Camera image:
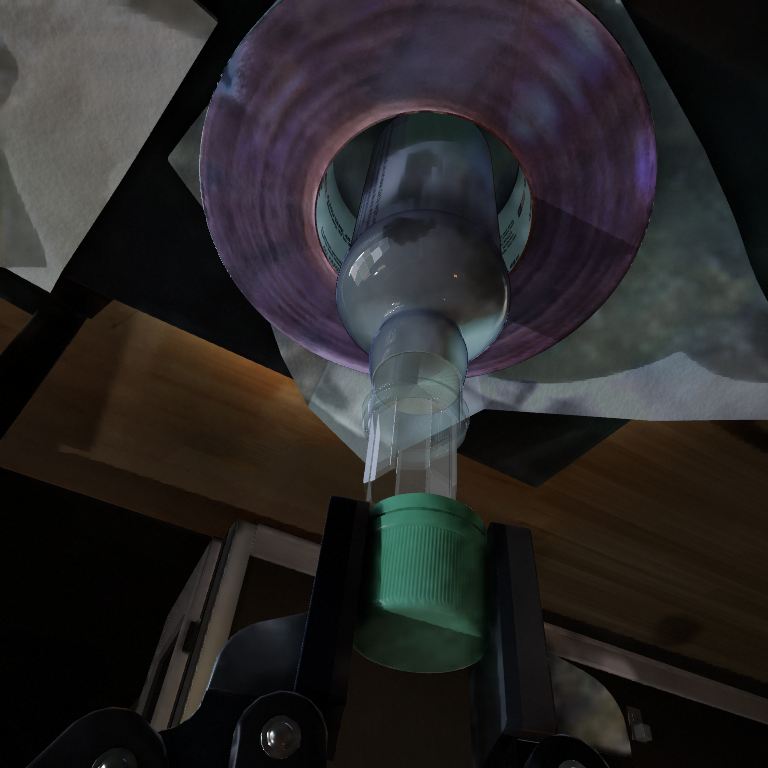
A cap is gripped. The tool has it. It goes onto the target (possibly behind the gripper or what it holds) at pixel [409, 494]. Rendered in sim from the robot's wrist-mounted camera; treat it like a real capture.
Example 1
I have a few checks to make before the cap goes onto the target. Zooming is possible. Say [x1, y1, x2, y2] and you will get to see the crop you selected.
[220, 420, 540, 740]
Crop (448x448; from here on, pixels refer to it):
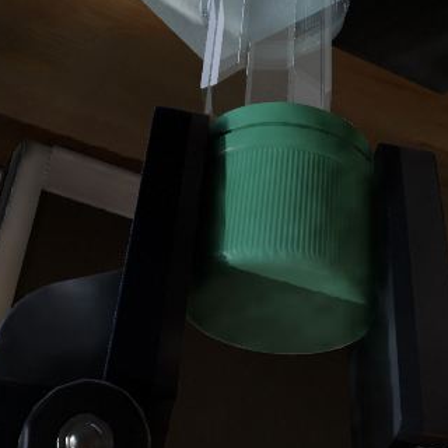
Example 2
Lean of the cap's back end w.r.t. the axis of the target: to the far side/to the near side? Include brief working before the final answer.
If it were straight, the cap would be seen about 58° from end-on
It's seen about 55° from end-on
Its back end leans 58 - 55 = 3° to the near side, so its leading end points to the far side
Answer: Near side
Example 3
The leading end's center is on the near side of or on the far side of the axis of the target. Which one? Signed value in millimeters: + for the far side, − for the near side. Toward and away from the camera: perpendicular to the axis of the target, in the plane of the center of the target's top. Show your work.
Leading end at [284, 156], target at [265, 103]
Gap along the axis ≈ 8.6 mm
Pushed straight on, it lands at [286, 106]
Its miss has a component of 1.0 px to the far side
Scale that way ≈ 3.92 px/mm
Offset = 1.0 / 3.92 = 0.3 mm
Answer: +0.3
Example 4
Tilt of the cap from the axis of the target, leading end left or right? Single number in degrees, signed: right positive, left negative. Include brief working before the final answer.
Leading end at [284, 156]
20 mm back along its center line: [276, 292]
If it were straight, that would be at [278, 297]
The difference has a component of 2.3 px left
At about 8.07 px/mm, that's 2.3 / 8.07 = 0.3 mm
Its back end leans asin(0.3 / 20) = 1° that way, so its leading end points right
Answer: +1
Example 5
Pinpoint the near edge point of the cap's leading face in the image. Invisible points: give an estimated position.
[288, 101]
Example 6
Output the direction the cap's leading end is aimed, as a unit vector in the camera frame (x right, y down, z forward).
[0.10, -0.65, 0.75]
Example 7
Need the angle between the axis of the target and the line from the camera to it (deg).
55°
